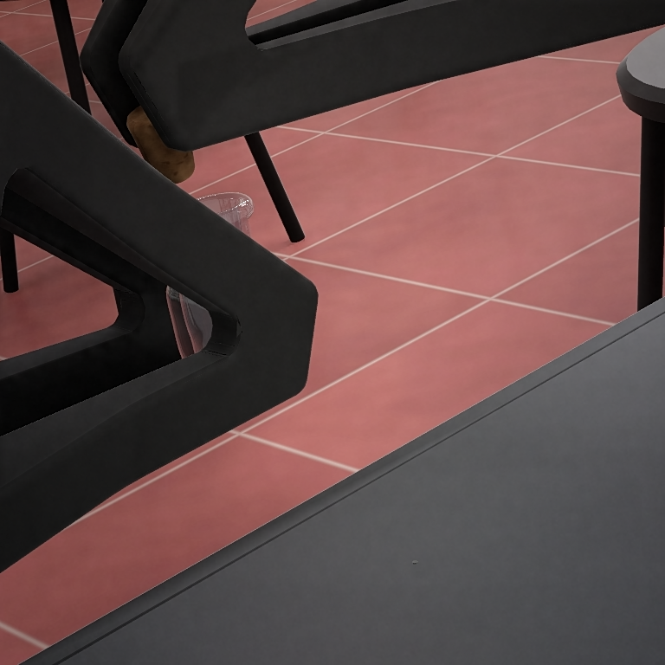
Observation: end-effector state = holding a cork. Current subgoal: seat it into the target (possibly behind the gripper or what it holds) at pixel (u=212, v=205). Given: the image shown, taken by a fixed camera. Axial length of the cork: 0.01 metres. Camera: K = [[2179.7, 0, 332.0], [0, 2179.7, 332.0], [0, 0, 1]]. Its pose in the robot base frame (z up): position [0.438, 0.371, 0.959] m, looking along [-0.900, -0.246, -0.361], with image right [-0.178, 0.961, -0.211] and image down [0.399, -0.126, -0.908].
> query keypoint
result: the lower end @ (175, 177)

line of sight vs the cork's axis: 64°
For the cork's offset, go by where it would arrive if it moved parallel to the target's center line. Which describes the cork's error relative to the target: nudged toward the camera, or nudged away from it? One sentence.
It's nudged toward the camera.
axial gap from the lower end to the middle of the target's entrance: 5.9 mm
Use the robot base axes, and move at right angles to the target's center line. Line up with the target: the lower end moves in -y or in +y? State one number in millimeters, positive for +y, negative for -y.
2.4
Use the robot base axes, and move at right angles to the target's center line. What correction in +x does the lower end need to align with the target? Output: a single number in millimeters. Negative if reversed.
-4.8
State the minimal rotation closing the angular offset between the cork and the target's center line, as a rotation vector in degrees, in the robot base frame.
[2, -10, 0]
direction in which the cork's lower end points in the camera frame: [0.21, 0.83, 0.51]
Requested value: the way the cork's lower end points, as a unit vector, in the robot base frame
[-0.17, -0.03, -0.99]
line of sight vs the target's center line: 73°
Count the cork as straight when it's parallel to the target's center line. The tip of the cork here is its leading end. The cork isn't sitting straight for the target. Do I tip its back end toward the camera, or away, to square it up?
Away
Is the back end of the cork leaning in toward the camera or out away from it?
toward
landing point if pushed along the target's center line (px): (186, 221)
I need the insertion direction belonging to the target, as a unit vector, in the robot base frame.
[0.00, 0.00, -1.00]
